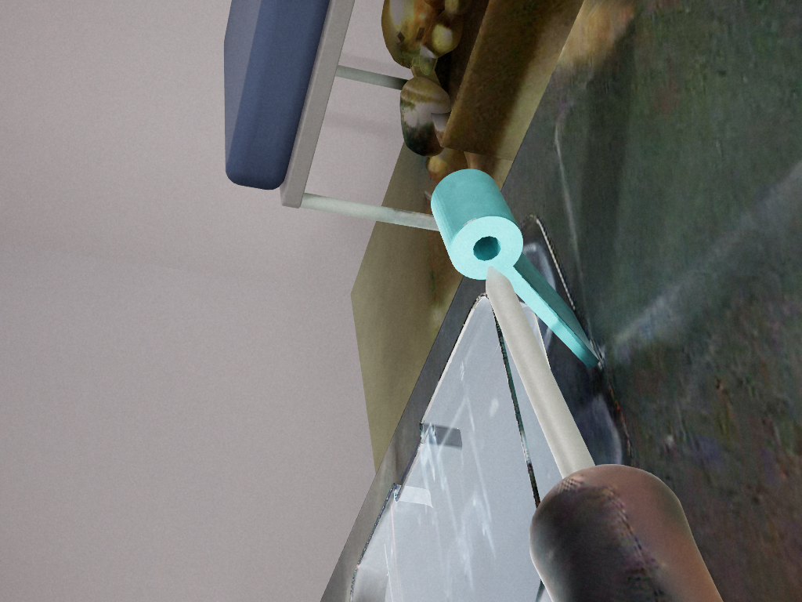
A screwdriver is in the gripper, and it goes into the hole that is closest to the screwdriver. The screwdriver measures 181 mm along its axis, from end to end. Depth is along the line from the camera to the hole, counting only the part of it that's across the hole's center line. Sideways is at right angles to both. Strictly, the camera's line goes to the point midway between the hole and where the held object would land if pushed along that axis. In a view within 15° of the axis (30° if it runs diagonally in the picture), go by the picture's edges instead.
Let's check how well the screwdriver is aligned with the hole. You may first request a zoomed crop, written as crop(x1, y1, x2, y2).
crop(390, 200, 560, 370)
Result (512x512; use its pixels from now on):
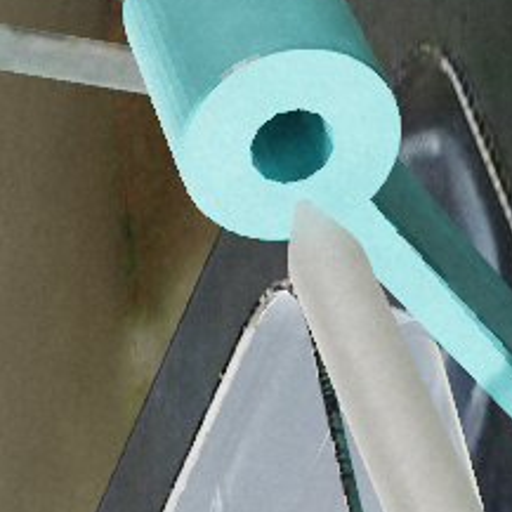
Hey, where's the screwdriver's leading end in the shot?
(303, 208)
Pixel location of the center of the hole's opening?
(292, 146)
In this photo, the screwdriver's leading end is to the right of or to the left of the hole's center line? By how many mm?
Left, 1.1 mm
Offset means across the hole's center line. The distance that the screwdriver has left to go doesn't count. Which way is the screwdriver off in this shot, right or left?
It's off to the left.
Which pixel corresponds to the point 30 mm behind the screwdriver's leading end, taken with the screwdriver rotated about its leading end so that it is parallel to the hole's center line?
(415, 461)
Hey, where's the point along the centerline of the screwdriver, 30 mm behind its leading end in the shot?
(396, 433)
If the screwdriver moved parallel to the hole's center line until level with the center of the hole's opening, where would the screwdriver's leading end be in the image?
(263, 119)
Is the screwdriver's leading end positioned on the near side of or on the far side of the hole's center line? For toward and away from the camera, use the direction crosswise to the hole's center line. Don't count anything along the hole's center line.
Near side
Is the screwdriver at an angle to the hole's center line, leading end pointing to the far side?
Yes
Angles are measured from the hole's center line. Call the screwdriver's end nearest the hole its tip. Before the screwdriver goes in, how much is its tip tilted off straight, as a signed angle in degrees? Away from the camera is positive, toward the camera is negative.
+5°
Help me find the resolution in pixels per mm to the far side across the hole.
10.6
